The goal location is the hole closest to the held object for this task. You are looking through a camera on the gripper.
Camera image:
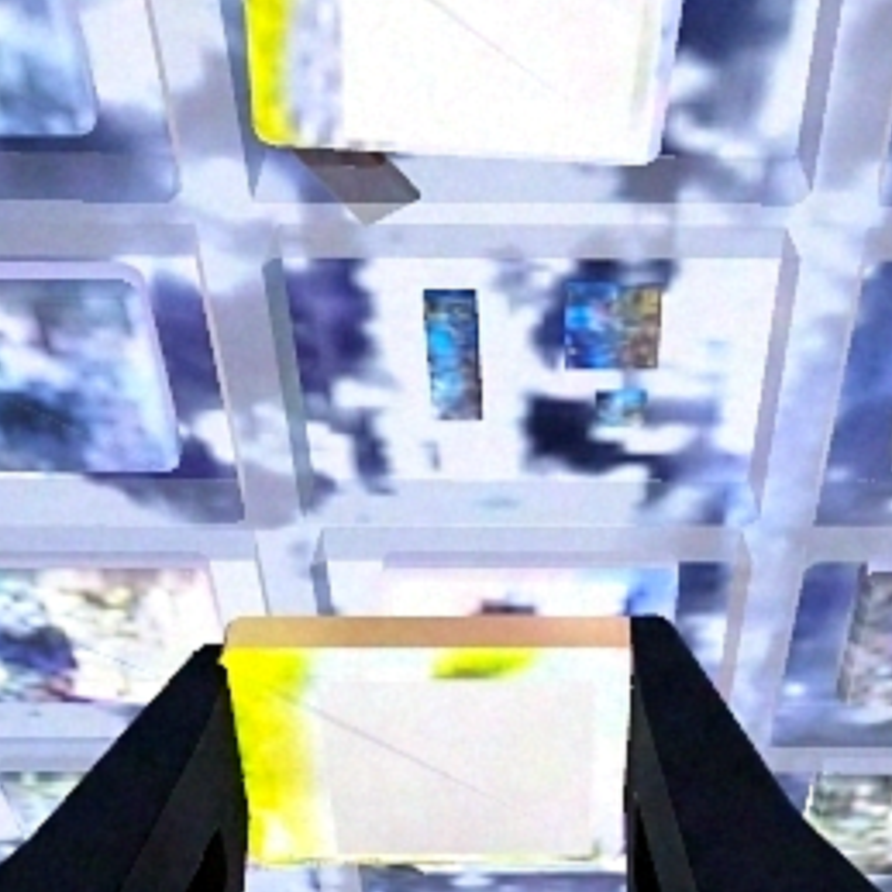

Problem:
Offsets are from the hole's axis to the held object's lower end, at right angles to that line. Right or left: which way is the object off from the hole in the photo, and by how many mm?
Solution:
Left, 8 mm
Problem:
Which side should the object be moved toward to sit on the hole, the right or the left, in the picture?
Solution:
right
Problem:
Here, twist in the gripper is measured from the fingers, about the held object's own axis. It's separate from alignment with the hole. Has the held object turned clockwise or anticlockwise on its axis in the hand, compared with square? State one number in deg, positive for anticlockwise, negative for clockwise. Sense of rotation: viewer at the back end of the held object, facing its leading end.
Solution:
+0.2
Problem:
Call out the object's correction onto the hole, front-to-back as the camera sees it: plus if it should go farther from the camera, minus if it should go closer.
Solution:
-4 mm
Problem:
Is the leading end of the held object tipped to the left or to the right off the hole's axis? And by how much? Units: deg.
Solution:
0.3 deg left
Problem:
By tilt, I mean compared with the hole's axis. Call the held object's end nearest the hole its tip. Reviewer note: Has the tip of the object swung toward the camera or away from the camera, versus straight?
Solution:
The tip has swung 9.4° away from the camera.
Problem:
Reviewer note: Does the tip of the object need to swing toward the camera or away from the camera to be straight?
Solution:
The tip needs to swing 9.4° toward the camera.
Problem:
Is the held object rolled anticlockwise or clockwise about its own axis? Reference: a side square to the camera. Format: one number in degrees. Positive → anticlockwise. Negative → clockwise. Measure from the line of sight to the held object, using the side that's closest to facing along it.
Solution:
+3.6
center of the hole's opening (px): (530, 402)
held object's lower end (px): (436, 720)
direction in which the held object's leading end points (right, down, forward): [-0.01, -0.65, 0.76]
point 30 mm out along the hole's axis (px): (529, 669)
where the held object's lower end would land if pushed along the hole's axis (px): (450, 428)
